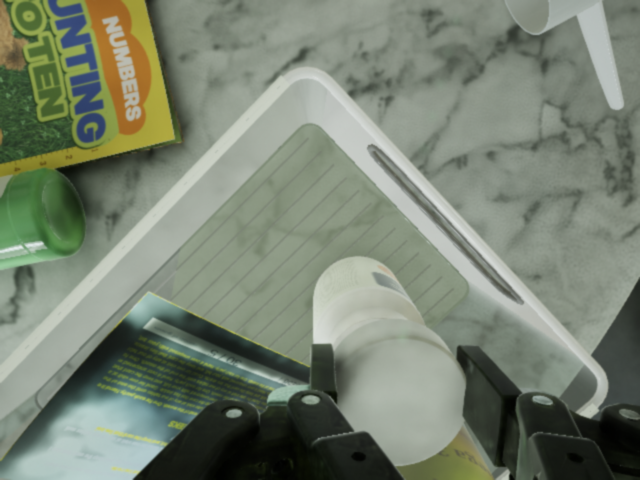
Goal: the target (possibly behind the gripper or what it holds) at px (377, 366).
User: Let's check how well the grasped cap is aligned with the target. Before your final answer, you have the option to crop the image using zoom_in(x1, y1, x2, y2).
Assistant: zoom_in(280, 270, 490, 480)
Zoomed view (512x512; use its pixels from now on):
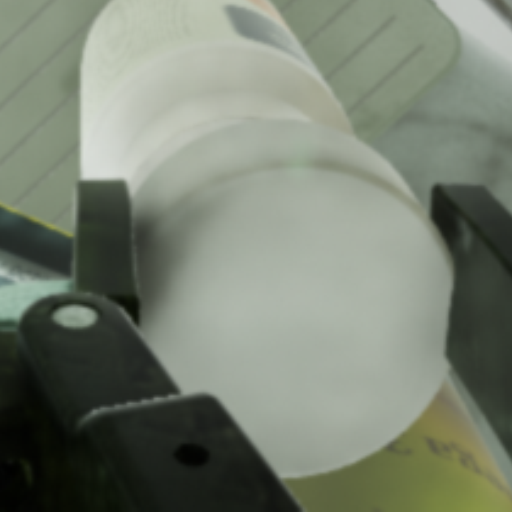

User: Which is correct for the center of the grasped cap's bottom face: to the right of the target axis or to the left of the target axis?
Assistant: right

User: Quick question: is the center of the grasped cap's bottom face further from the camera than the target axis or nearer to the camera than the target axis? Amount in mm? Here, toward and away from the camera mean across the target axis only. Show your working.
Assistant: Leading end at (269,269), target at (238,234)
Gap along the axis ≈ 20.7 mm
Pushed straight on, it lands at (248,210)
Its miss has a component of 20.4 px nearer to the camera
Scale that way ≈ 5.67 px/mm
Offset = 20.4 / 5.67 = 3.6 mm
Final answer: nearer, 3.6 mm

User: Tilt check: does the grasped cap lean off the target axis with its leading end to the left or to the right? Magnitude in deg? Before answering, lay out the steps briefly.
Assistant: Leading end at (269,269)
10 mm back along its center line: (281,304)
If it were straight, that would be at (281,303)
The difference has a component of 0.3 px to the right
At about 7.24 px/mm, that's 0.3 / 7.24 = 0.0 mm
Its tail end leans asin(0.0 / 10) = 0° that way
Final answer: 0°
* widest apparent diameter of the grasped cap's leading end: 320 px
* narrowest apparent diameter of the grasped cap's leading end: 291 px
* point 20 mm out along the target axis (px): (257,294)
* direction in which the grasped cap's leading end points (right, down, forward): [-0.03, -0.19, 0.98]
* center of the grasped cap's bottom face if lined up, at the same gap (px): (257,296)
